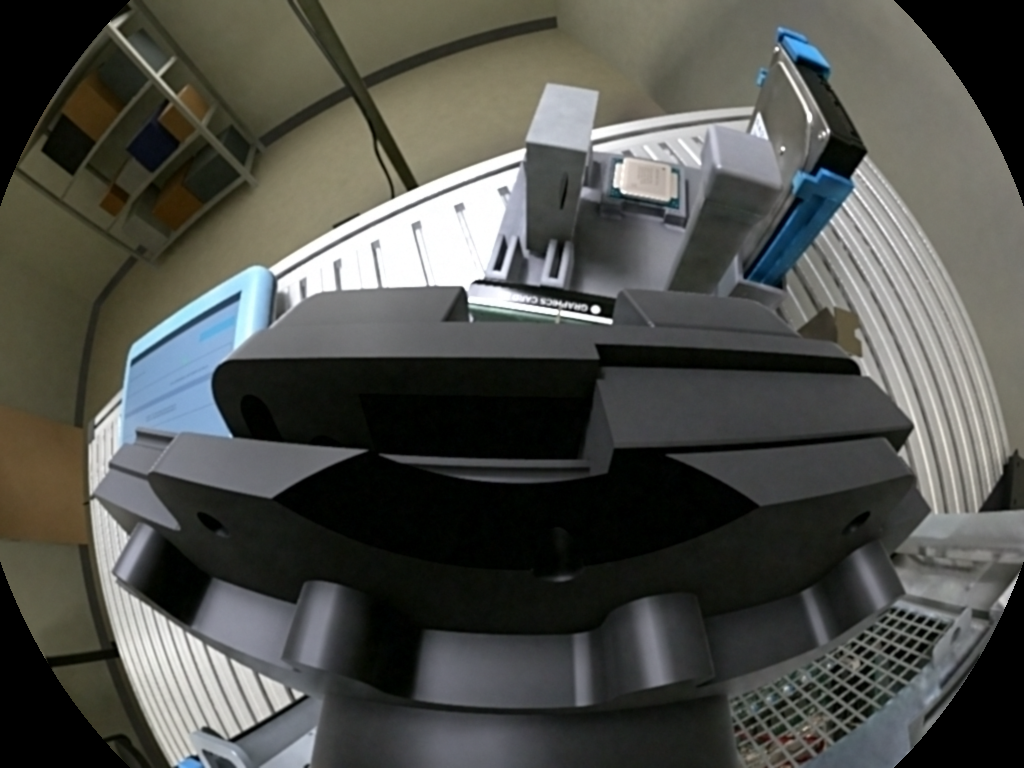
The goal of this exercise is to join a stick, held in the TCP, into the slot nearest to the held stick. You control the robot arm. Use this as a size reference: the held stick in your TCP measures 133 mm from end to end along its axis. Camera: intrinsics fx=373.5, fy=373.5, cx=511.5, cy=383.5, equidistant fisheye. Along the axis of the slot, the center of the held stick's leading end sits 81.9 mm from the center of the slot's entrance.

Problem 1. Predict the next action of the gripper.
Move the stick 11.1 mm to the left and 7.7 mm further from the camera. Then slide it straight in.
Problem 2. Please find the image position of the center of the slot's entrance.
[562, 191]
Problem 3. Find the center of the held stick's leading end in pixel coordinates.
[557, 320]
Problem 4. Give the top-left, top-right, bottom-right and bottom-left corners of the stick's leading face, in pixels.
[559, 305], [562, 305], [556, 334], [553, 333]
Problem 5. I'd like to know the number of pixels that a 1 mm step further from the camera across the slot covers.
1.2
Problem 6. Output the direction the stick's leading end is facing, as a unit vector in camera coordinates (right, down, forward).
[0.23, -0.95, 0.22]
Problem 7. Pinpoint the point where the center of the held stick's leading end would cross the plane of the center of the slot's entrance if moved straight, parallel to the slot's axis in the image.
[584, 186]
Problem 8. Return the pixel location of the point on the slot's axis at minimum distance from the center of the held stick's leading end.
[531, 321]
